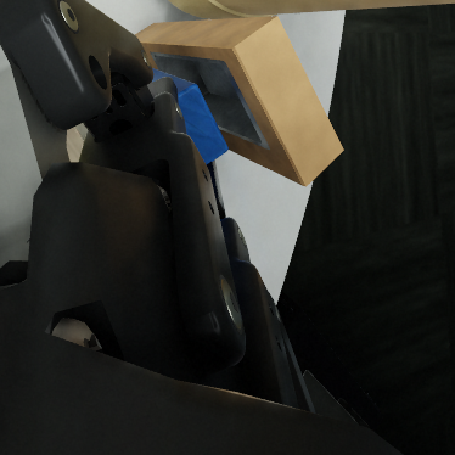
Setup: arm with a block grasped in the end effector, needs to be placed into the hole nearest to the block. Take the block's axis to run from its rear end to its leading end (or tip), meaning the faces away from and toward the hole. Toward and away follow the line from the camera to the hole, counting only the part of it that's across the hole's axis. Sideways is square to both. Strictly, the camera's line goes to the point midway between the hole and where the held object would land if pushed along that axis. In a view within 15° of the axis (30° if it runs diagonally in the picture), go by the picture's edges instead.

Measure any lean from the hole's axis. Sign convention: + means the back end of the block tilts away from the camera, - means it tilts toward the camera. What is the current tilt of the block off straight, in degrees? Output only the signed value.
+4

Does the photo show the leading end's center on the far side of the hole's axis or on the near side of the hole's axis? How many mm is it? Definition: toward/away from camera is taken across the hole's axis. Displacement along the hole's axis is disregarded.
far side, 10 mm

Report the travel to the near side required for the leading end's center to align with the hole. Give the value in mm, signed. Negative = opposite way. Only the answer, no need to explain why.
10

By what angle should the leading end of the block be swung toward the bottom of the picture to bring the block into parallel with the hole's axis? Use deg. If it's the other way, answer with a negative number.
-4

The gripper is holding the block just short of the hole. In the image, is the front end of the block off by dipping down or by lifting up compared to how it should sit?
down

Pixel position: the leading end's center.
(185, 102)

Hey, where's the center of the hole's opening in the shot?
(199, 92)

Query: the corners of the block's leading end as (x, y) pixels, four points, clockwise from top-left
(152, 66), (197, 82), (230, 150), (177, 116)

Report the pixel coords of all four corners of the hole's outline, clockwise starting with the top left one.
(153, 55), (221, 64), (262, 144), (183, 111)

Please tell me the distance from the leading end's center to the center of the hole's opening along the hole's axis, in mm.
4 mm

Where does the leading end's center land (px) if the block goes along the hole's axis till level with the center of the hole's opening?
(193, 96)

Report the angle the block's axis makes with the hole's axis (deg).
6°
